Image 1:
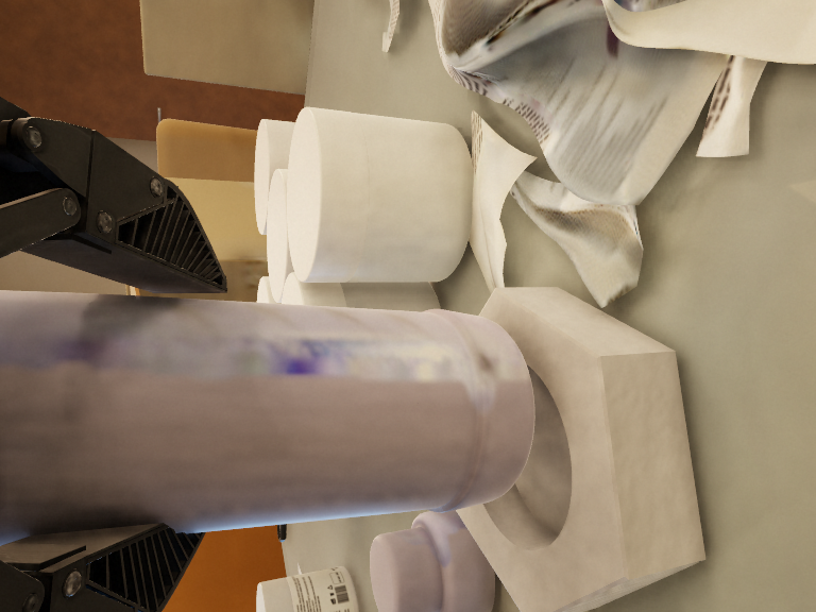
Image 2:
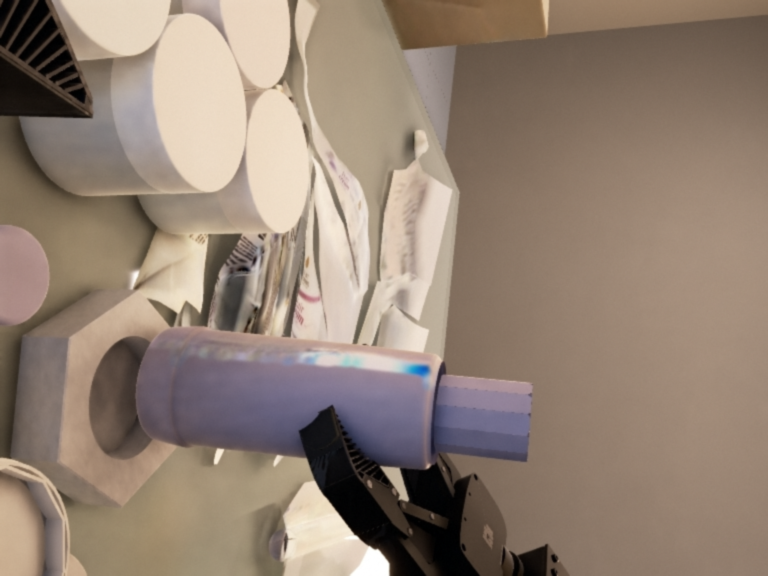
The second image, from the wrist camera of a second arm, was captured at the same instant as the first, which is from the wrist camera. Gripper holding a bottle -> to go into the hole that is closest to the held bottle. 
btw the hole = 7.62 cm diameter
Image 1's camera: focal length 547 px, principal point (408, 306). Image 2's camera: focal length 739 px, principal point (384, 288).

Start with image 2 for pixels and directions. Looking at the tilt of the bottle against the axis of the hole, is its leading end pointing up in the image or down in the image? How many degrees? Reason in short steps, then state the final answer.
Leading end at (162, 382)
50 mm back along its center line: (235, 390)
If it were straight, that would be at (231, 386)
The difference has a component of 3.4 px down in the image
At about 1.63 px/mm, that's 3.4 / 1.63 = 2.1 mm
Its tail end leans asin(2.1 / 50) = 2° that way, so its leading end points up in the image
So: up, 2°

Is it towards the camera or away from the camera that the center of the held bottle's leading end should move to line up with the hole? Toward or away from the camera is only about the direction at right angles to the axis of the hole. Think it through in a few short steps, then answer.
Image 2: leading end at (162, 382), hole at (131, 397)
Image 1: leading end at (482, 406), hole at (510, 450)
Let g be the gap along the axis, d the offset away from image 2's camera, and s the offset downward in image 2
s ≈ -10.2 mm
In image 2 it looks 18.0 mm out along the axis: 0.81 g + 0.59 d + 0.01 s = 18.0
In image 1 it looks 8.2 mm out along the axis: 0.86 g - 0.34 d - 0.39 s = 8.2
Solving: g = 11.0 mm, d = 15.5 mm
So: towards

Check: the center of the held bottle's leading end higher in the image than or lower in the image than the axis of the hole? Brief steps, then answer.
Leading end at (162, 382), hole at (131, 397)
Gap along the axis ≈ 11.1 mm
Pushed straight in, it lands at (147, 381)
Its miss has a component of 16.4 px up in the image
Scale that way ≈ 1.6 px/mm
Offset = 16.4 / 1.6 = 10.2 mm
So: higher

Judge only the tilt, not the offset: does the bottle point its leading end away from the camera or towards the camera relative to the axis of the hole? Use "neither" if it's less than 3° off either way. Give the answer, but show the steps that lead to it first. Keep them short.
Leading end at (162, 382)
50 mm back along its center line: (235, 390)
If it were straight, that would be at (231, 386)
The difference has a component of 4.4 px away from the camera
At about 0.8 px/mm, that's 4.4 / 0.8 = 5.5 mm
Its tail end leans asin(5.5 / 50) = 6° that way, so its leading end points towards the camera
So: towards
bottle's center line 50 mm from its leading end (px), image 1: (368, 408)
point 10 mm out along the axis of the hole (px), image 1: (489, 452)
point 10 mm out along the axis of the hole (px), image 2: (144, 398)
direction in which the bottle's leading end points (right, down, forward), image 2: [-0.98, -0.07, 0.21]
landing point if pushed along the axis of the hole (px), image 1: (505, 404)

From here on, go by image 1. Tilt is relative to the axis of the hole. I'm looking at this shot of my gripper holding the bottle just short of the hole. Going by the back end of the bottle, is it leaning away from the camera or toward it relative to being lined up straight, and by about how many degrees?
Toward the camera, 6°

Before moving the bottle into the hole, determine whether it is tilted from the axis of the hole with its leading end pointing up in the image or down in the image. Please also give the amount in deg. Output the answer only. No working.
down, 3°
